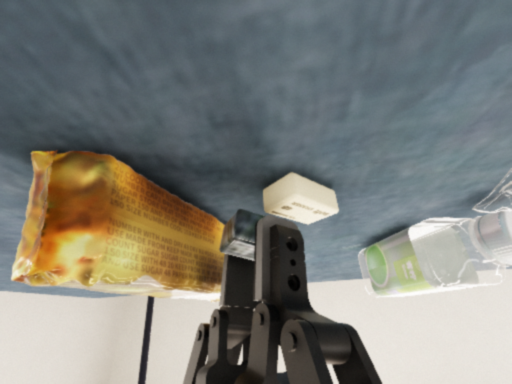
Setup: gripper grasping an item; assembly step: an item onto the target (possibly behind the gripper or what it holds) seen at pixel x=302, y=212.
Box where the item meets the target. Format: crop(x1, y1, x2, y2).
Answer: crop(80, 80, 340, 340)
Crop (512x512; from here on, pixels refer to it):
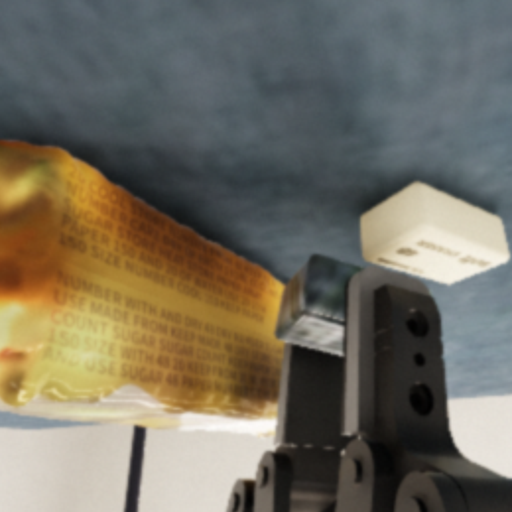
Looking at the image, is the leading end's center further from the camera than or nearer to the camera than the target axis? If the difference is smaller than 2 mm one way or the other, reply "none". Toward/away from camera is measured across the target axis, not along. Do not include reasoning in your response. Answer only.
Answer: Nearer
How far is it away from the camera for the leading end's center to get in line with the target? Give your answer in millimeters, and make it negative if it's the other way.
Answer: 7
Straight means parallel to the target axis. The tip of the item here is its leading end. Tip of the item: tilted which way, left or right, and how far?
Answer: 8° to the right
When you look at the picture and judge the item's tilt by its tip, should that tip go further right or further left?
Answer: The tip should go further left.
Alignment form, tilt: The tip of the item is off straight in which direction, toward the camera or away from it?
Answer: The tip is off straight by 6° away from the camera.
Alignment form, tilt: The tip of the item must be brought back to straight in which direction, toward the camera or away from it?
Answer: The tip must be brought back 6° toward the camera.
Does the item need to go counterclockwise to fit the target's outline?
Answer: No
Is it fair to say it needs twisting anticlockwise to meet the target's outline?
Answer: No
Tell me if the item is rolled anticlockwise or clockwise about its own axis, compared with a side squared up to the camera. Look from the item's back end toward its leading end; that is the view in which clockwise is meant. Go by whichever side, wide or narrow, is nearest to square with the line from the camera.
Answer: Clockwise
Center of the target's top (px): [438, 261]
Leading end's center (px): [354, 286]
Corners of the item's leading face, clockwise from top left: [313, 248], [434, 285], [387, 316], [282, 287]
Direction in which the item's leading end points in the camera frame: [0.11, -0.83, 0.55]
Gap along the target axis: 8 mm
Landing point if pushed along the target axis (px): [353, 259]
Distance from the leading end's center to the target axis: 26 mm
